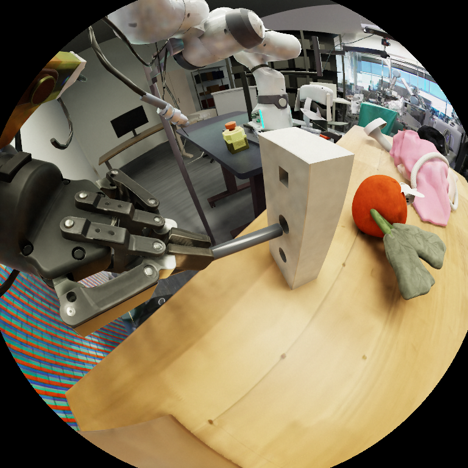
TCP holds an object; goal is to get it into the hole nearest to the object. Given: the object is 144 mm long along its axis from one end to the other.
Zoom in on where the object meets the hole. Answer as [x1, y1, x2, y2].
[220, 180, 320, 280]
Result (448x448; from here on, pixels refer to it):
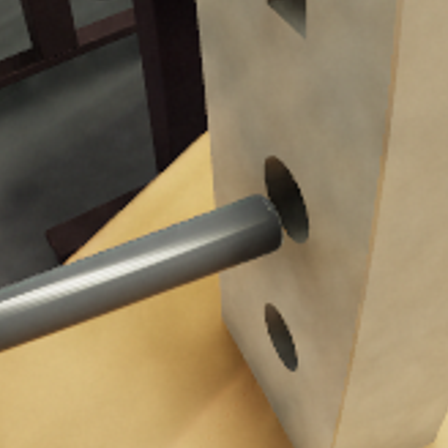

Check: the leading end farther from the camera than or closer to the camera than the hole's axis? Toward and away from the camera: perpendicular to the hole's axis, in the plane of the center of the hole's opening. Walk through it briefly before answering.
Leading end at x=274, y=218, hole at x=285, y=200
Gap along the axis ≈ 2.5 mm
Pushed straight in, it lands at x=286, y=214
Its miss has a component of 4.2 px farther from the camera
Scale that way ≈ 1.85 px/mm
Offset = 4.2 / 1.85 = 2.3 mm
So: farther

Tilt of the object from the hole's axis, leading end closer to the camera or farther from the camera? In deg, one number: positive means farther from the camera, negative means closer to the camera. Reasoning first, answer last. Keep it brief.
If it were straight, the object would be seen about 71° from end-on
It's seen about 77° from end-on
Its tail end leans 77 - 71 = 6° farther from the camera, so its leading end points closer to the camera
So: -6
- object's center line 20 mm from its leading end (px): x=174, y=257
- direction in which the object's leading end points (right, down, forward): [0.94, -0.35, -0.03]
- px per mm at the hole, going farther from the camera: 1.9
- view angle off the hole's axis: 70°
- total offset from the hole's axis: 3.3 mm
